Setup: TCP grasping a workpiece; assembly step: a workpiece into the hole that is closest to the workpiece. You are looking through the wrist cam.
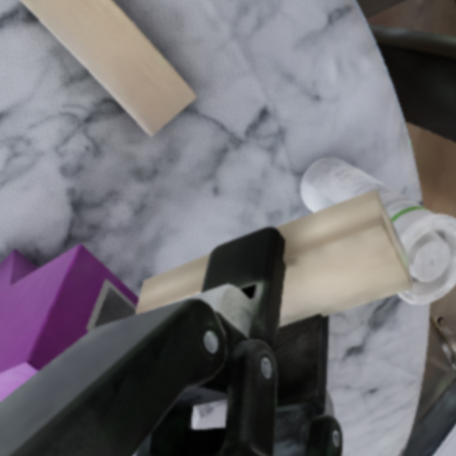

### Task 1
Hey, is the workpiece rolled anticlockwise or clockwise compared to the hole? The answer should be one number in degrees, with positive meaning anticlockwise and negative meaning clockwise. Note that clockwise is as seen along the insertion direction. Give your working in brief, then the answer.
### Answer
Across its leading end, its midline runs from x=138, y=297 to x=184, y=342
Matched to the hole, that would run from x=138, y=296 to x=184, y=343
So it's rolled about 2° anticlockwise
Answer: 2
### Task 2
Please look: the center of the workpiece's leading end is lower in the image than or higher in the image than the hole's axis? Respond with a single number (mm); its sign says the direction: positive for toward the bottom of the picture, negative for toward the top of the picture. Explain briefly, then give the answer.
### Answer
Leading end at x=162, y=321, hole at x=130, y=332
Gap along the axis ≈ 15.8 mm
Pushed straight in, it lands at x=127, y=334
Its miss has a component of 0.7 px toward the bottom of the picture
Scale that way ≈ 3.02 px/mm
Offset = 0.7 / 3.02 = 0.2 mm
Answer: 0.2
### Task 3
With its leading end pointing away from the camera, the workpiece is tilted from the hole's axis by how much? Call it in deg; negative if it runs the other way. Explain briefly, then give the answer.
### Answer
Leading end at x=162, y=321
50 mm back along its center line: x=309, y=269
If it were straight, that would be at x=303, y=266
The difference has a component of 4.6 px further from the camera
At about 1.33 px/mm, that's 4.6 / 1.33 = 3.5 mm
Its back end leans asin(3.5 / 50) = 4° that way, so its leading end points nearer to the camera
Answer: -4
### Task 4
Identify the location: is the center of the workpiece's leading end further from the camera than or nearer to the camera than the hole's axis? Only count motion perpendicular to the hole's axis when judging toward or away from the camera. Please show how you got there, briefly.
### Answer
Leading end at x=162, y=321, hole at x=130, y=332
Gap along the axis ≈ 15.8 mm
Pushed straight in, it lands at x=127, y=334
Its miss has a component of 4.0 px nearer to the camera
Scale that way ≈ 1.98 px/mm
Offset = 4.0 / 1.98 = 2.0 mm
Answer: nearer
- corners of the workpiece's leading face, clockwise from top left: x=143, y=280, x=187, y=325, x=181, y=360, x=133, y=316
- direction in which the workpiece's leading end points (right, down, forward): [-0.83, 0.28, 0.49]
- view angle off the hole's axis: 49 deg
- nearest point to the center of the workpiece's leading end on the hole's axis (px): x=165, y=318
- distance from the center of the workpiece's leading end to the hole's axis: 2.0 mm
